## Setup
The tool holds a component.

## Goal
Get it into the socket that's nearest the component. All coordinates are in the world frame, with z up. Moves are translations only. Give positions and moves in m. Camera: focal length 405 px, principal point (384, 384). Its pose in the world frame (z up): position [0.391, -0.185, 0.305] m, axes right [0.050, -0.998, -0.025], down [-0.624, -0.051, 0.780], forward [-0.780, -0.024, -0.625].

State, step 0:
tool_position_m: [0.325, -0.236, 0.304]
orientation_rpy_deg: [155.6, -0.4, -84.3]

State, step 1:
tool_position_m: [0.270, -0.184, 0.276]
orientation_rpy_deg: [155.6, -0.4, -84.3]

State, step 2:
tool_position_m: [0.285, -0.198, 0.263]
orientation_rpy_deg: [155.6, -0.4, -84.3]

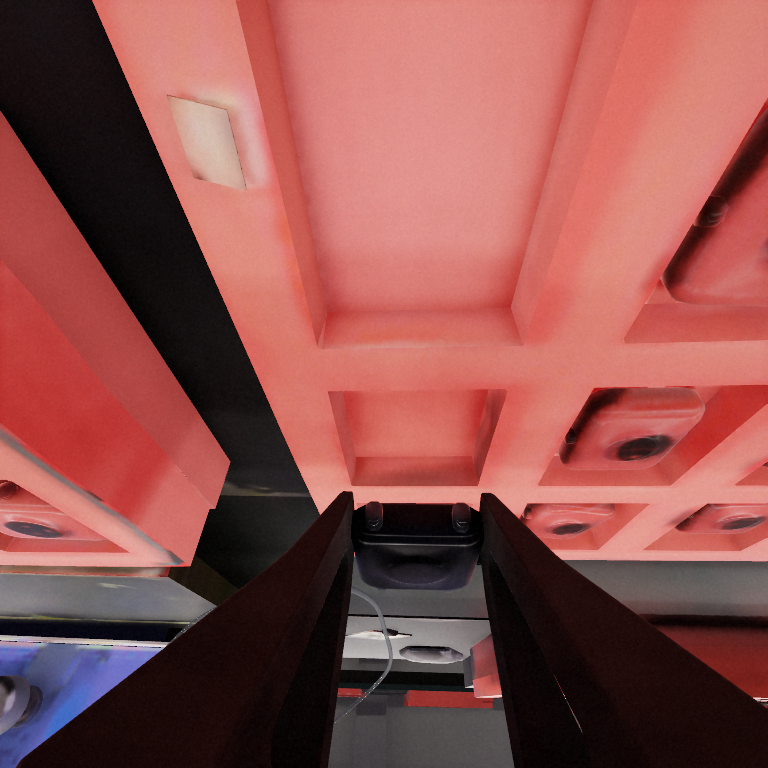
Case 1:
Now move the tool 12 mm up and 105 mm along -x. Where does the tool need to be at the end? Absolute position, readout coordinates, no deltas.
[0.180, -0.198, 0.275]
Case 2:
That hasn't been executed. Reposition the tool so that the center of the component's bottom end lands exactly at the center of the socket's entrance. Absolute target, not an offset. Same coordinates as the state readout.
[0.289, -0.198, 0.236]
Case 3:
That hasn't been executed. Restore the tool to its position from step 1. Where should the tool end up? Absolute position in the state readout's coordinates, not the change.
[0.270, -0.184, 0.276]
